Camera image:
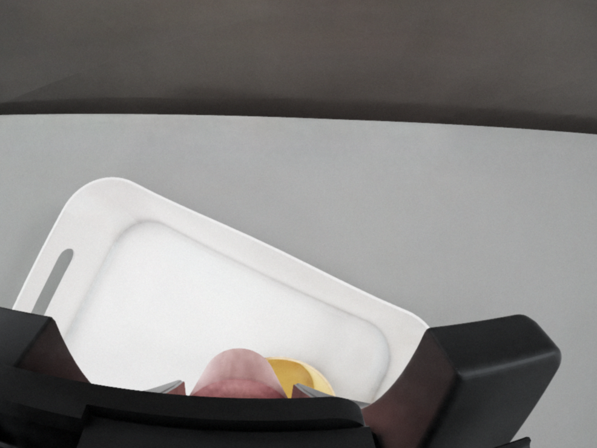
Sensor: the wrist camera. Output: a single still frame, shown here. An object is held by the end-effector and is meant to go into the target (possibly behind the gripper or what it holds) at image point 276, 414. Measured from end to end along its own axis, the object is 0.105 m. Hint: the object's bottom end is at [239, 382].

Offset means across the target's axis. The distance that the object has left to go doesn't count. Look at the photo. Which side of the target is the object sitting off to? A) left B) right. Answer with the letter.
A
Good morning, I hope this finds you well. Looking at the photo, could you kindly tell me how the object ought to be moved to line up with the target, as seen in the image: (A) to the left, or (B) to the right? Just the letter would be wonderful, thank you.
B
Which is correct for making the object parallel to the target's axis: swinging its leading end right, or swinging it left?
right
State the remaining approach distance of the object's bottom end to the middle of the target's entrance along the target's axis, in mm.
6.6 mm
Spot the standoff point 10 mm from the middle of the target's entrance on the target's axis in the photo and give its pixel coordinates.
[275, 419]
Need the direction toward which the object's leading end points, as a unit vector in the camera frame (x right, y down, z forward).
[-0.02, 0.37, 0.93]
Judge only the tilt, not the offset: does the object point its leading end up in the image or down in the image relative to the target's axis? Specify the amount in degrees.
0°
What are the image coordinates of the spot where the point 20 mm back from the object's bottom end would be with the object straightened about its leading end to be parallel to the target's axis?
[234, 389]
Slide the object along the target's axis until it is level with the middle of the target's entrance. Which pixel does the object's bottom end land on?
[240, 380]
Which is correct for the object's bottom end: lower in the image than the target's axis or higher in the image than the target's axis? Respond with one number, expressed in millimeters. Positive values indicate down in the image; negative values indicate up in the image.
-22.5
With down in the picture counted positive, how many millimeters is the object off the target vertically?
-22.5 mm
